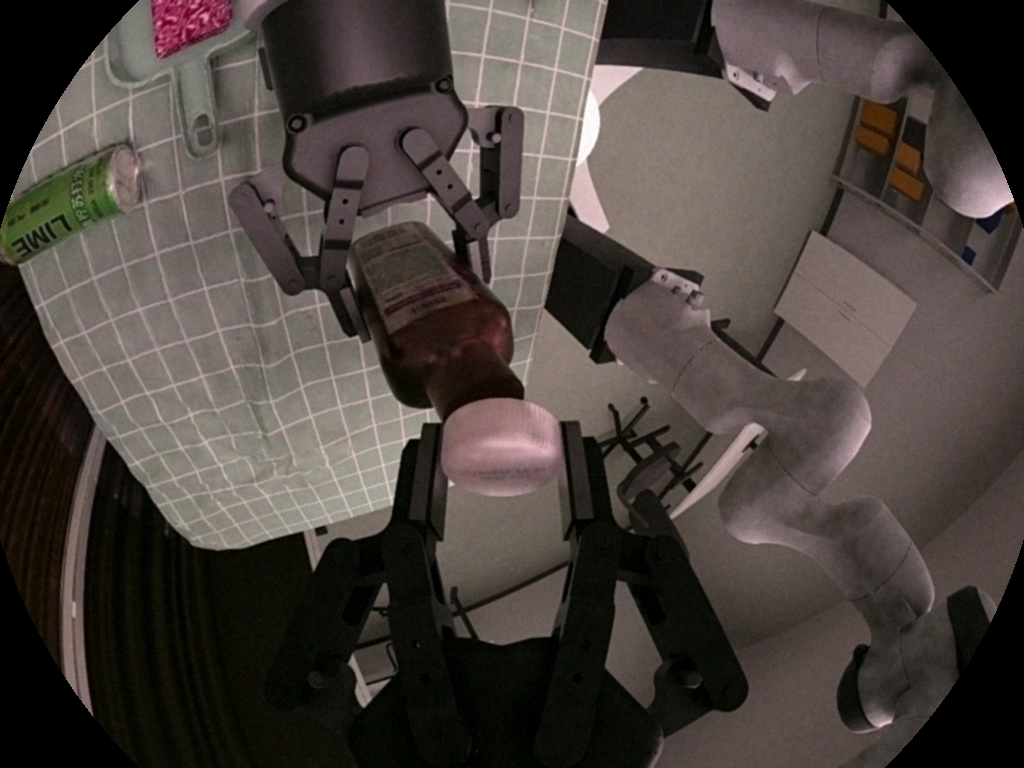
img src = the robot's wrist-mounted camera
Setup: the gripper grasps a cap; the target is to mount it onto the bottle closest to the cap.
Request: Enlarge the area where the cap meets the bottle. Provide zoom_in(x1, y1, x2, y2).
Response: zoom_in(370, 330, 590, 550)
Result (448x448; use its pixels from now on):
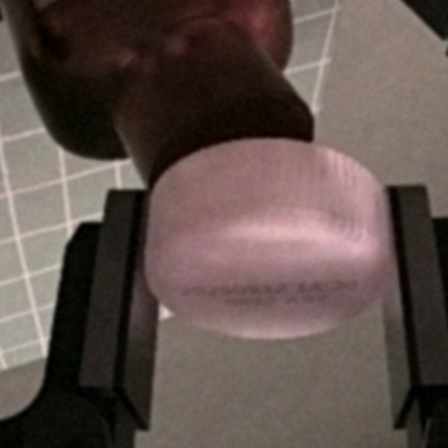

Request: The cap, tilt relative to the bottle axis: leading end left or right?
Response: right

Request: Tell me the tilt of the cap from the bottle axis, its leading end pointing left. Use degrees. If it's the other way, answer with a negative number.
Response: -27

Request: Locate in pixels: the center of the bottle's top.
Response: (234, 161)

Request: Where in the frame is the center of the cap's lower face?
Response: (267, 211)

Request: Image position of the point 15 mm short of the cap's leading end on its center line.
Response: (267, 286)

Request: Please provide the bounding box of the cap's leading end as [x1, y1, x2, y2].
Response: [150, 136, 384, 269]

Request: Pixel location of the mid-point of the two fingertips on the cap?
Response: (268, 240)

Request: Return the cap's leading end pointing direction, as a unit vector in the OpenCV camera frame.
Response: [-0.02, -0.75, 0.66]

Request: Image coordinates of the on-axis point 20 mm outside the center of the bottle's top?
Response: (284, 240)

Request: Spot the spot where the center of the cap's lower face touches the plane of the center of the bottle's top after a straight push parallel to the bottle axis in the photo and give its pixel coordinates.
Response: (235, 160)

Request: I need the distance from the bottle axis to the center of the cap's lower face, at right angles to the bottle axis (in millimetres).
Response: 0 mm
